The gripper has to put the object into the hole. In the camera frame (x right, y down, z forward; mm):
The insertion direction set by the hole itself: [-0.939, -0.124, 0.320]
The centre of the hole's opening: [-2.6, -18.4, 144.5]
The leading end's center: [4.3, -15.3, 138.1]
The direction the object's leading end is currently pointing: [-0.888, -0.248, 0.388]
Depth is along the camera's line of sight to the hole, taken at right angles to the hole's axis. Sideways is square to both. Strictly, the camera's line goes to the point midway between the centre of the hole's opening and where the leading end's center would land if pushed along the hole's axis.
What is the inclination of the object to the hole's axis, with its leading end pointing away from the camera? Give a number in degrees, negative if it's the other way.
5

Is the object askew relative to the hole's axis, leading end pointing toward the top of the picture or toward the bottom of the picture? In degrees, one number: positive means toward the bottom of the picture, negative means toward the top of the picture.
-7

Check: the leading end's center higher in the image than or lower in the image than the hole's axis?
lower

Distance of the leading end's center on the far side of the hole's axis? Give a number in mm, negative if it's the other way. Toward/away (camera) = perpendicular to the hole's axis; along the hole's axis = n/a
-4
